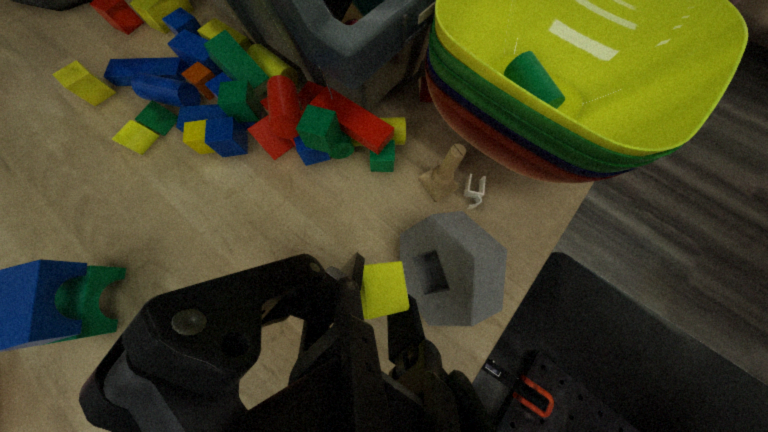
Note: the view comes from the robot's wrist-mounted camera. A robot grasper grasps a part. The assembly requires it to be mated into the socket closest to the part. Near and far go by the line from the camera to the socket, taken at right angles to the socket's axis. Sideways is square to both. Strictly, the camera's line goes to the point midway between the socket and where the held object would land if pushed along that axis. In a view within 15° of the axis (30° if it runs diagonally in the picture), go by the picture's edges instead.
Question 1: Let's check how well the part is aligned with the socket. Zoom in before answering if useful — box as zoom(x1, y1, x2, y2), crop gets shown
zoom(330, 210, 470, 350)
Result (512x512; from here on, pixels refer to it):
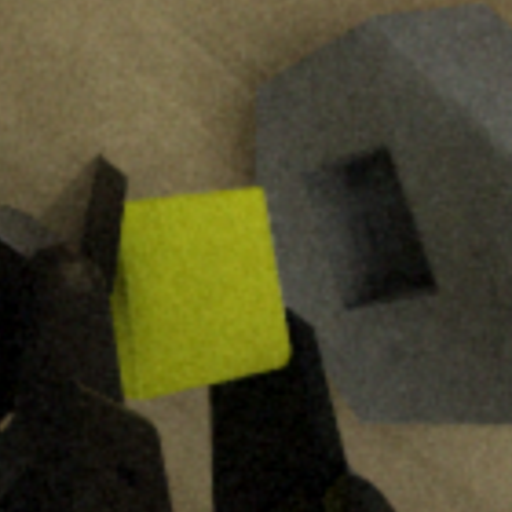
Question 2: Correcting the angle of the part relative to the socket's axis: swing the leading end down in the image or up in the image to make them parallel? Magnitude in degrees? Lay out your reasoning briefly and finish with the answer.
Leading end at (236, 278)
20 mm back along its center line: (139, 294)
If it were straight, that would be at (142, 306)
The difference has a component of 12.8 px up in the image
At about 5.97 px/mm, that's 12.8 / 5.97 = 2.1 mm
Its rear end leans asin(2.1 / 20) = 6° that way, so its leading end points down in the image
Final answer: Up, 6 deg
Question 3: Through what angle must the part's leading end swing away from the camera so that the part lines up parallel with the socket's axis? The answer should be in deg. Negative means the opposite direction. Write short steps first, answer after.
If it were straight, the part would be seen about 59° from end-on
It's seen about 59° from end-on
Its rear end leans 59 - 59 = 0°
Final answer: 0
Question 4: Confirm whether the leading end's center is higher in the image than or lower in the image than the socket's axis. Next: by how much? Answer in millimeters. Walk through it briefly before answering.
Leading end at (236, 278), socket at (363, 228)
Gap along the axis ≈ 33.2 mm
Pushed straight in, it lands at (366, 238)
Its miss has a component of 9.9 px down in the image
Scale that way ≈ 5.01 px/mm
Offset = 9.9 / 5.01 = 2.0 mm
Final answer: Lower, 2.0 mm
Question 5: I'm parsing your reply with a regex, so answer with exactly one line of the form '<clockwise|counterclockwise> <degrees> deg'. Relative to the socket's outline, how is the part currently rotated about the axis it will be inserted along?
clockwise 4 deg
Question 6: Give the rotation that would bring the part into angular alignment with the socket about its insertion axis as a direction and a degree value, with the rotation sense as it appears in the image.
anticlockwise 4 deg
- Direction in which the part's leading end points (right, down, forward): [0.87, 0.01, 0.49]
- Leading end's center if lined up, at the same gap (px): (233, 267)
